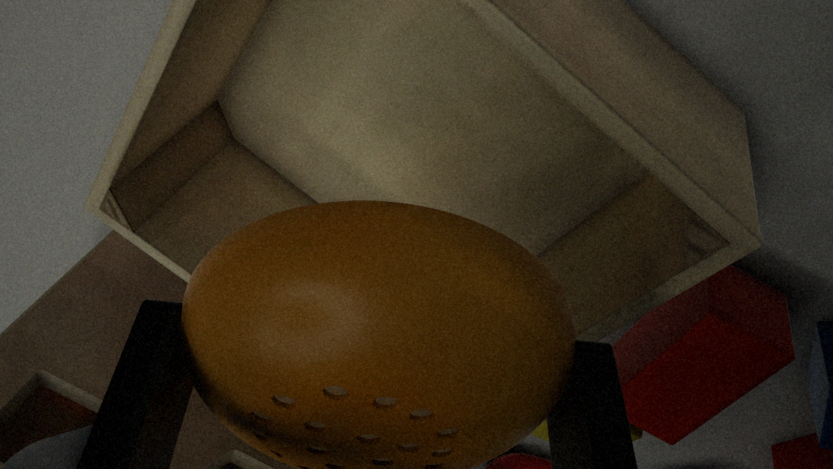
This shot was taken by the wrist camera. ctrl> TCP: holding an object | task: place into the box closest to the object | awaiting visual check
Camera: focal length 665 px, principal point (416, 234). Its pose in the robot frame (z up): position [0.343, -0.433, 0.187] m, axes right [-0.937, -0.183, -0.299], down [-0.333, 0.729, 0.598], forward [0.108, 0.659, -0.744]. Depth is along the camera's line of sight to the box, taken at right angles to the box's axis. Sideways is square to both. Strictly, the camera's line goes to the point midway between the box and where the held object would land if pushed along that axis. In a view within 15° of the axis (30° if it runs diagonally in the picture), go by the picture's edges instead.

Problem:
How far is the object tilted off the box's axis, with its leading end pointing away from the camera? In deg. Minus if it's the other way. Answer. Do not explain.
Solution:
0

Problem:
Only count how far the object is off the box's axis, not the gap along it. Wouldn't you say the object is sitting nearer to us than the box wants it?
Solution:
Yes

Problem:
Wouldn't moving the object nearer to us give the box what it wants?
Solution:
No

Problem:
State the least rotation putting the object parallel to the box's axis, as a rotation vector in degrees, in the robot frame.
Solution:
[4, 16, 0]

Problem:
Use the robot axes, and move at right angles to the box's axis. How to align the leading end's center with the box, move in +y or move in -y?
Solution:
+y

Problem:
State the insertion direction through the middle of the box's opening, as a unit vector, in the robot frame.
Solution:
[0.00, 0.00, -1.00]

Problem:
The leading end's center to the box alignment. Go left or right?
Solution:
left

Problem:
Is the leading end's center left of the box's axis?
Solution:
no

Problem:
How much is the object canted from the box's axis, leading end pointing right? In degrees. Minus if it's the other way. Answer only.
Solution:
-17

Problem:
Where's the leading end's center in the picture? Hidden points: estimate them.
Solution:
(379, 338)

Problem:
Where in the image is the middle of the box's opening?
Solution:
(360, 222)

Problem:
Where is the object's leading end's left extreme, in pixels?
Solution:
(185, 287)

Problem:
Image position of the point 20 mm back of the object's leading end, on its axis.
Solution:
(370, 435)

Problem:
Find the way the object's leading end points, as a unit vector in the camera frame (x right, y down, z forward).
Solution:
[0.04, -0.71, 0.70]

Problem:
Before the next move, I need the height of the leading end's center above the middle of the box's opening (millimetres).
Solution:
44 mm

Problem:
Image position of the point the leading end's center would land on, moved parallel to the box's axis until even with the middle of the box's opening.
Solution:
(441, 207)

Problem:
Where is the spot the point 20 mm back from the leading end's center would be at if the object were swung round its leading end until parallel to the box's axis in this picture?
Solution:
(338, 423)

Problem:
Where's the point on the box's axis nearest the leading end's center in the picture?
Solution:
(284, 347)

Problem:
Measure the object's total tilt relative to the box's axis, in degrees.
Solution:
17°
